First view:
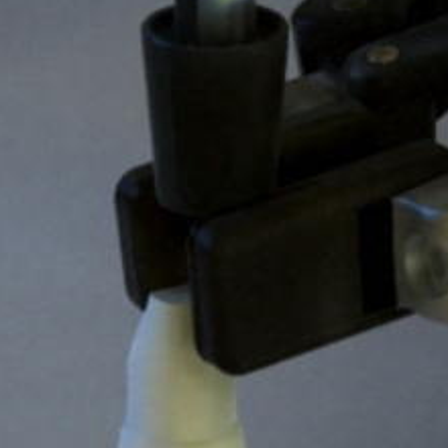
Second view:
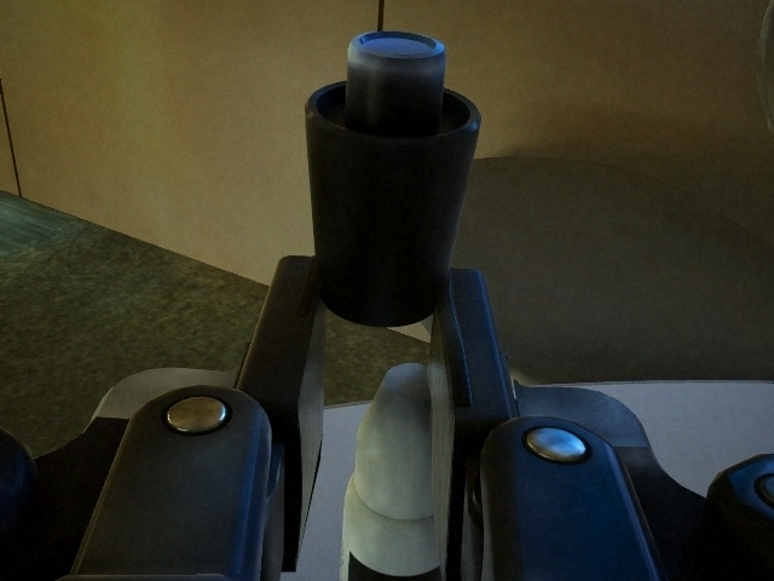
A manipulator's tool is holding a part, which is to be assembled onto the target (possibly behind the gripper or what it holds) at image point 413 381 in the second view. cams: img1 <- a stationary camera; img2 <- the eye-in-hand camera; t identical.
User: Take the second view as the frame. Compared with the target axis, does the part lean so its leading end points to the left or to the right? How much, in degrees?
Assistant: 0.2° left

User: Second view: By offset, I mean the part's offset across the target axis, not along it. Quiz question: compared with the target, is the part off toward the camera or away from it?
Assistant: Toward it

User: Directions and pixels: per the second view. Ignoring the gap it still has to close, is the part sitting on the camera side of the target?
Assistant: Yes

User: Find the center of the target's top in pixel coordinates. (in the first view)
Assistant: [181, 292]

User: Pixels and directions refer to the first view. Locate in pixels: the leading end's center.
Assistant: [215, 196]

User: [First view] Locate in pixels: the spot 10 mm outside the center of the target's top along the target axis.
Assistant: [180, 222]

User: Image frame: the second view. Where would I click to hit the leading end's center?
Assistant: [380, 292]

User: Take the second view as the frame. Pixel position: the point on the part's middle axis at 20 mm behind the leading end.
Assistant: [391, 139]

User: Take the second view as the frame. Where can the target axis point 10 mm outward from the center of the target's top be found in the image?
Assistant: [419, 319]

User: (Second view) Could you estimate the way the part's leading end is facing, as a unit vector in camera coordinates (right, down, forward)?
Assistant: [-0.06, 0.84, 0.53]

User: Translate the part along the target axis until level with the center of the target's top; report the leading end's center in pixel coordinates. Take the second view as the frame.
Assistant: [374, 389]

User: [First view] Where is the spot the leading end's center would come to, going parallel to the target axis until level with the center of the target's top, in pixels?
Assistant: [215, 302]

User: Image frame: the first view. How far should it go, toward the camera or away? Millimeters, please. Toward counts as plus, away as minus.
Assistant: -3.5 mm

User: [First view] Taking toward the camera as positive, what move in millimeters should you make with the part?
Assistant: -3.5 mm
